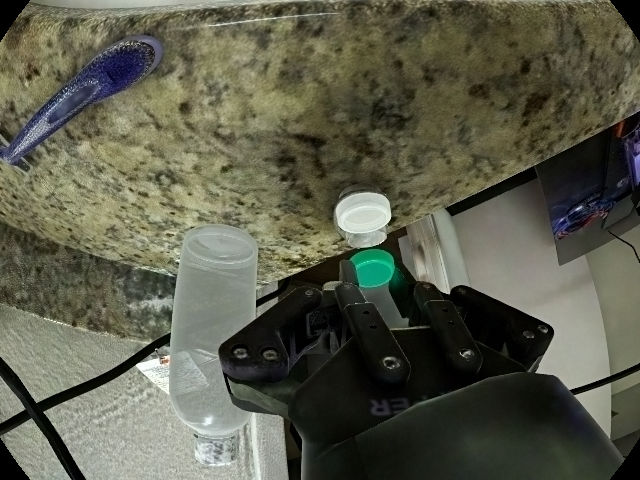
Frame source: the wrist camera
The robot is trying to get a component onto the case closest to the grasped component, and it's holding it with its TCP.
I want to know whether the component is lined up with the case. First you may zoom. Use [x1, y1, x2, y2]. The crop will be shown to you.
[330, 210, 430, 310]
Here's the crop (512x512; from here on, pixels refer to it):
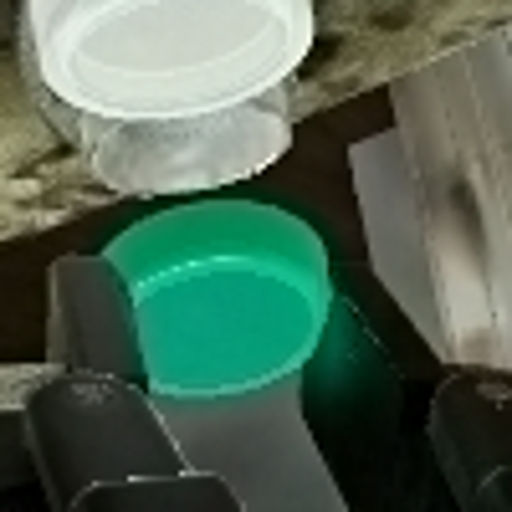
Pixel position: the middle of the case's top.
x=188, y=151
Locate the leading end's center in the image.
x=208, y=279
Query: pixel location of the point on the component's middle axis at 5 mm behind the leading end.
x=213, y=310
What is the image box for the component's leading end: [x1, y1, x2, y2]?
[88, 198, 326, 350]
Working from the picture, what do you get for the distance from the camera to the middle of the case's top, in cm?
17.5 cm
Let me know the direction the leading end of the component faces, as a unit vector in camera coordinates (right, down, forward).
[0.01, -0.72, 0.70]
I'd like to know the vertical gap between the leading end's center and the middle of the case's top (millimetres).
16.7
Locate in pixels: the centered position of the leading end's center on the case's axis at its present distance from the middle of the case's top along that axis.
x=207, y=269
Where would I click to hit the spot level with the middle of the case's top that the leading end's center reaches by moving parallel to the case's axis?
x=190, y=163
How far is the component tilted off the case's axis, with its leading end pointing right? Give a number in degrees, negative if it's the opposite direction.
0
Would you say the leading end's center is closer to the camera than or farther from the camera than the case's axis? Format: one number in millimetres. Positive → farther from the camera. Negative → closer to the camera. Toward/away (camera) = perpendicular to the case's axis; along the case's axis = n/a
3.8
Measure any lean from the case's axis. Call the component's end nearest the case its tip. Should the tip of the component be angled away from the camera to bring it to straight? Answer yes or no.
no
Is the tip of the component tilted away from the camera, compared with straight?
Yes
